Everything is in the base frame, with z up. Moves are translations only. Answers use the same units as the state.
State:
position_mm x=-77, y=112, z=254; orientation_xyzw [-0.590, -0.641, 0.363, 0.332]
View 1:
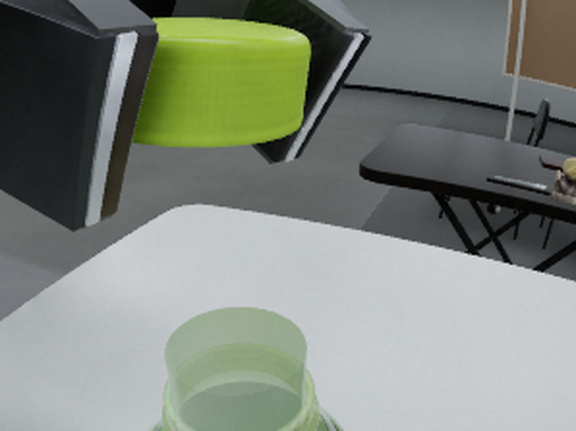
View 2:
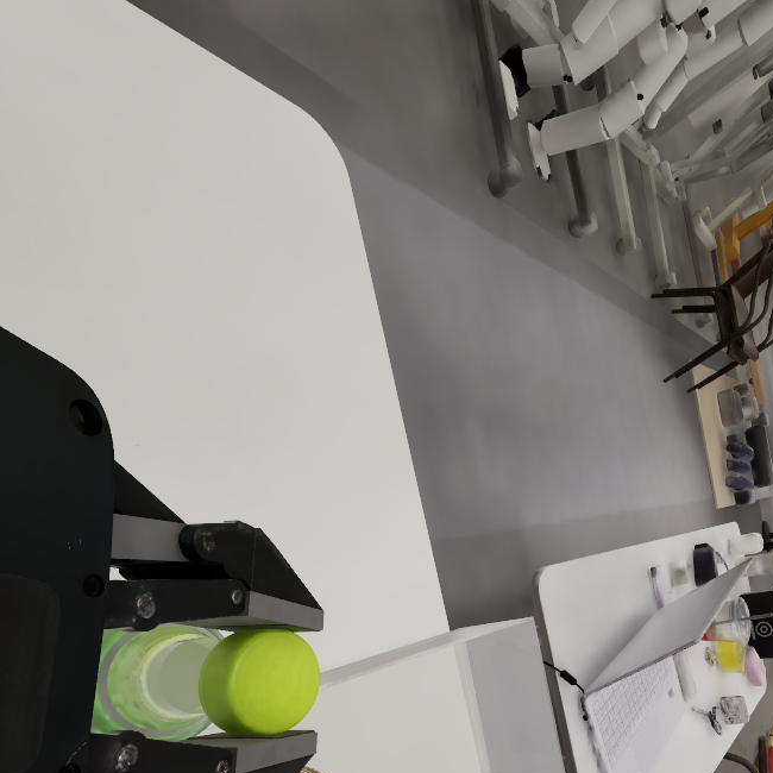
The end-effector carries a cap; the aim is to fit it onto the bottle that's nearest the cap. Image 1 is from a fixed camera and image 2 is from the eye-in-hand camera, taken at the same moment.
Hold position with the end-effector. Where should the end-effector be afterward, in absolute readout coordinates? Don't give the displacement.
x=-77, y=112, z=254

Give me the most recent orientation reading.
[-0.590, -0.641, 0.363, 0.332]
